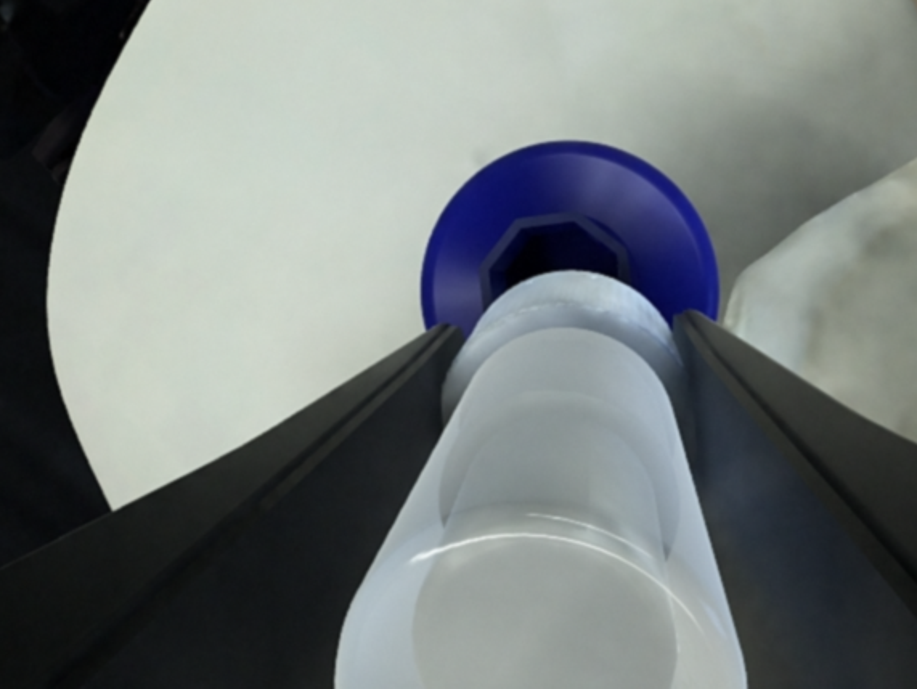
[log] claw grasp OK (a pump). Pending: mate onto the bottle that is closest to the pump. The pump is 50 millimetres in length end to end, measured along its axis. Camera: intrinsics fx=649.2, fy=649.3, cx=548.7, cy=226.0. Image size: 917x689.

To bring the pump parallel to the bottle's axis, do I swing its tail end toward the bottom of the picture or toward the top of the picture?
Up
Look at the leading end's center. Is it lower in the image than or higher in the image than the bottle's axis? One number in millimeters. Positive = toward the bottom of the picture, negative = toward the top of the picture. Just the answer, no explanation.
11.2
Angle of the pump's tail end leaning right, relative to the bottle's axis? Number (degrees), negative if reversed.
2
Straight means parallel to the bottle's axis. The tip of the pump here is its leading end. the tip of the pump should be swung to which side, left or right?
right
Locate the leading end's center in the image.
(572, 377)
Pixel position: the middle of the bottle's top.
(555, 288)
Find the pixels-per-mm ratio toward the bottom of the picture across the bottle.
7.3
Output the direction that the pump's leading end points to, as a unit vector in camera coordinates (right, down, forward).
[0.07, -0.11, 0.99]
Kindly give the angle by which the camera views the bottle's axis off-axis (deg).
5°
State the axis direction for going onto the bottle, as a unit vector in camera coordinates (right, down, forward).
[0.10, 0.09, 0.99]
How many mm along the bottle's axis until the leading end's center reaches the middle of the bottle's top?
Unclear when looking along the axis: roughly 0 to 9 mm. A look from the side would help.
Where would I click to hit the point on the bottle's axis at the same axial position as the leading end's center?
(551, 289)
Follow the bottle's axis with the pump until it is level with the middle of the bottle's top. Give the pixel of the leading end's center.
(574, 372)
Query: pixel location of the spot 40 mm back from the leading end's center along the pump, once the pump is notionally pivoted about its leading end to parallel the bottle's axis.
(531, 465)
